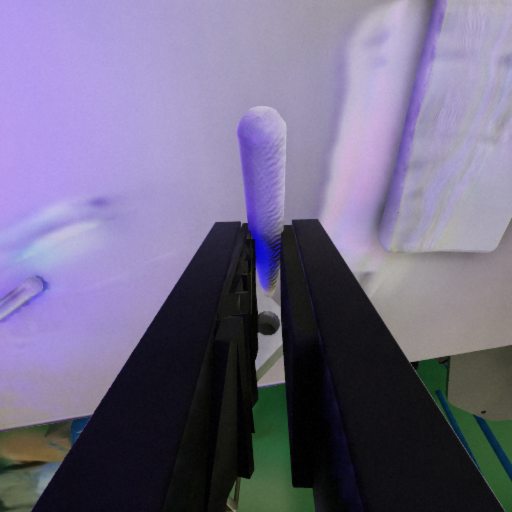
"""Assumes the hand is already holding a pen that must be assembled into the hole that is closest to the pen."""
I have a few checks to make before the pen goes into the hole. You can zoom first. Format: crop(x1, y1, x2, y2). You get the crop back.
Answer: crop(180, 220, 320, 360)
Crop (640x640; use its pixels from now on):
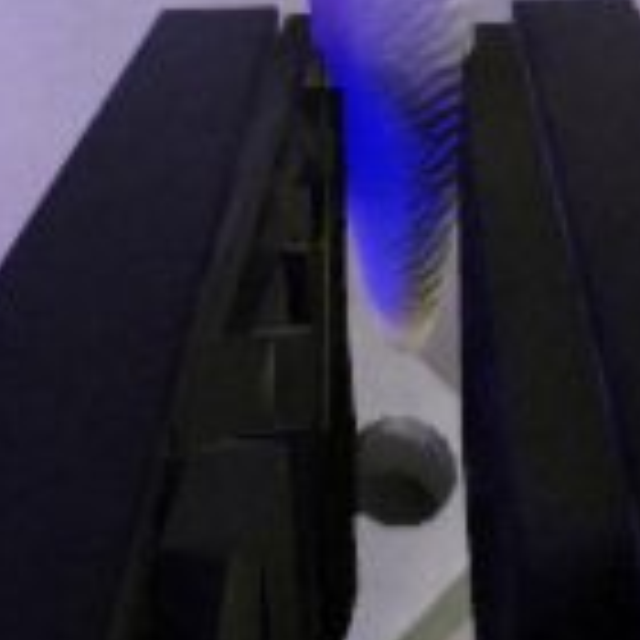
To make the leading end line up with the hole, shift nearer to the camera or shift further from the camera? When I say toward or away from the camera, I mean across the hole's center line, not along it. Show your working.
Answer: Leading end at (406, 336), hole at (399, 470)
Gap along the axis ≈ 16.6 mm
Pushed straight in, it lands at (394, 411)
Its miss has a component of 57.2 px further from the camera
Scale that way ≈ 12.13 px/mm
Offset = 57.2 / 12.13 = 4.7 mm
Final answer: Nearer
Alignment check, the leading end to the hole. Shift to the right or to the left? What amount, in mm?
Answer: 1.2 mm right
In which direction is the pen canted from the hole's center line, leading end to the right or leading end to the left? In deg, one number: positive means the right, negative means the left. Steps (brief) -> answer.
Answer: Leading end at (406, 336)
30 mm back along its center line: (397, 88)
If it were straight, that would be at (439, 127)
The difference has a component of 49.1 px to the left
At about 18.86 px/mm, that's 49.1 / 18.86 = 2.6 mm
Its rear end leans asin(2.6 / 30) = 5° that way, so its leading end points to the right
Final answer: 5
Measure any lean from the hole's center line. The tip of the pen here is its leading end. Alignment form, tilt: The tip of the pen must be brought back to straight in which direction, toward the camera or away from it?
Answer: The tip must be brought back 4° away from the camera.
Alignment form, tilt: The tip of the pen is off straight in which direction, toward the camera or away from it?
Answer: The tip is off straight by 4° toward the camera.
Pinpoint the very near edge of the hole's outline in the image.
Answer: (390, 527)
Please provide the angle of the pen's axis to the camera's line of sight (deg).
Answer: 26
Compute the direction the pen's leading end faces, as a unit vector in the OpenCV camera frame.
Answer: [0.05, 0.54, 0.84]
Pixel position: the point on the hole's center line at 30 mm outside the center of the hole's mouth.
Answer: (426, 330)
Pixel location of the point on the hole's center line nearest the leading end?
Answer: (412, 401)
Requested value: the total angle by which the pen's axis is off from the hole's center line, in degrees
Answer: 6
